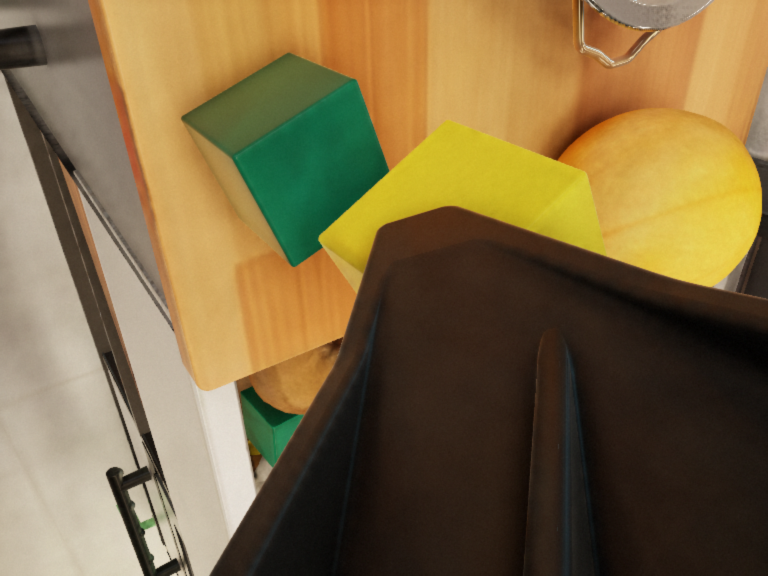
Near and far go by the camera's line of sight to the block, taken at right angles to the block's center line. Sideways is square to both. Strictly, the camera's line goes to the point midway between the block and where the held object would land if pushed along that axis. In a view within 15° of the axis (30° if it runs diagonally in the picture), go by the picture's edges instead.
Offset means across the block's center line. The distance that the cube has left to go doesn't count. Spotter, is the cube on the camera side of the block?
No
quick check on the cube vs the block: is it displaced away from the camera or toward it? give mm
away from the camera, 3 mm
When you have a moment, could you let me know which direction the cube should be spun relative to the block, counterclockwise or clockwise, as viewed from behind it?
Clockwise
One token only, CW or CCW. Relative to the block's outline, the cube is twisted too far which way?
CCW
